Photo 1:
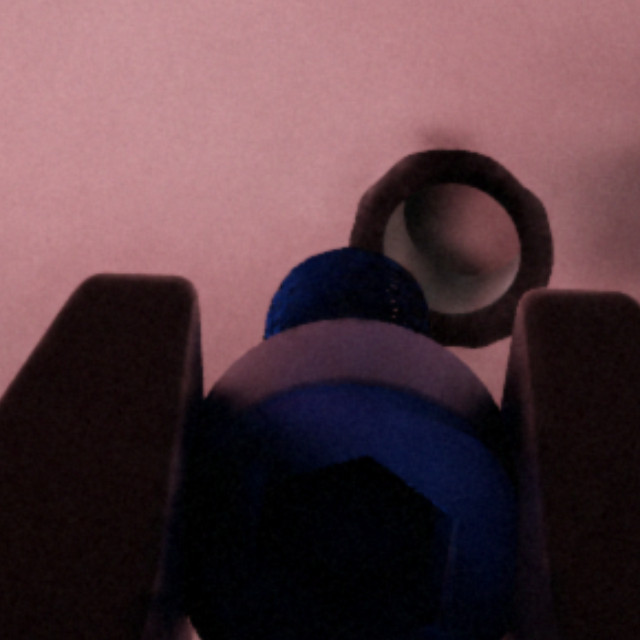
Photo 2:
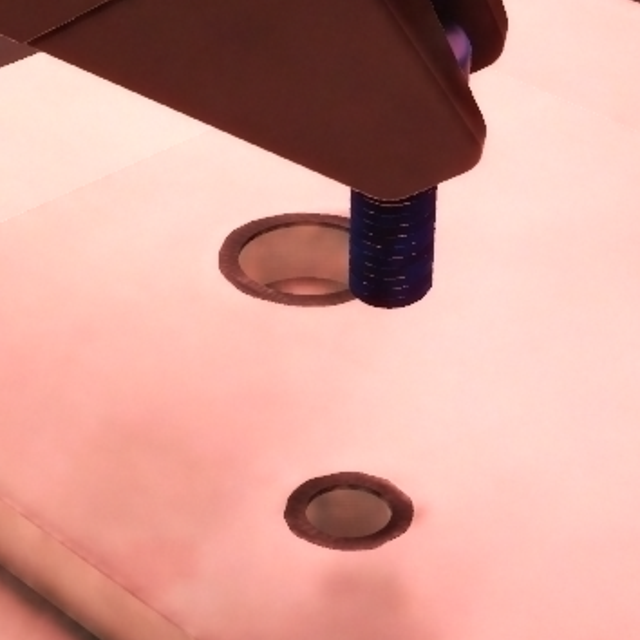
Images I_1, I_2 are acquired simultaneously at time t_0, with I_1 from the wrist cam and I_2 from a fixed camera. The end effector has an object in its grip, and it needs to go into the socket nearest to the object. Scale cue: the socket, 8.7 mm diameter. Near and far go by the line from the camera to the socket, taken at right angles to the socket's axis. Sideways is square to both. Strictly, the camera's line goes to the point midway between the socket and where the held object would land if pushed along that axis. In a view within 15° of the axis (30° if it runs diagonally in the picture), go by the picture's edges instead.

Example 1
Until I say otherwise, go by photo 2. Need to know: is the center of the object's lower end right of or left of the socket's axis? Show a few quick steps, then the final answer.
Leading end at (390, 282), socket at (348, 510)
Gap along the axis ≈ 26.4 mm
Pushed straight in, it lands at (381, 501)
Its miss has a component of 32.9 px right
Scale that way ≈ 9.8 px/mm
Offset = 32.9 / 9.8 = 3.4 mm
So: Right
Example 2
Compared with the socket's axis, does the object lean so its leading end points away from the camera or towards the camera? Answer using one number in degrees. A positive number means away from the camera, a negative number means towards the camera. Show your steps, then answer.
If it were straight, the object would be seen about 58° from end-on
It's seen about 48° from end-on
Its tail end leans 58 - 48 = 10° towards the camera, so its leading end points away from the camera
So: 10
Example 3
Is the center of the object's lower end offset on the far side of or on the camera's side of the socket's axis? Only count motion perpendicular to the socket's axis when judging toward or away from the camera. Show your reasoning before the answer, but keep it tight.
Photo 2: leading end at (390, 282), socket at (348, 510)
Photo 1: leading end at (348, 323), socket at (450, 250)
Let g be the gap along the axis, d the offset away from photo 2's camera, and s the offset to the right in photo 2
s ≈ 3.4 mm
In photo 2 it looks 21.8 mm out along the axis: 0.79 g + 0.62 d - 0.01 s = 21.8
In photo 1 it looks -3.1 mm across the axis (right is positive): -0.88 d - 0.48 s = -3.1
Solving: g = 26.3 mm, d = 1.7 mm
So: Far side
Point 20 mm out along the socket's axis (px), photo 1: (407, 346)
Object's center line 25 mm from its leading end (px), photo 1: (349, 522)
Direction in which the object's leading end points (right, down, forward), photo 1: [0.05, -0.24, 0.97]
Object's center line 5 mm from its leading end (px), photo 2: (391, 243)
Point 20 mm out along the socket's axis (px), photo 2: (353, 347)
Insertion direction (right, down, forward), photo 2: [0.00, 0.83, 0.55]
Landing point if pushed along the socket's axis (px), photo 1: (419, 201)
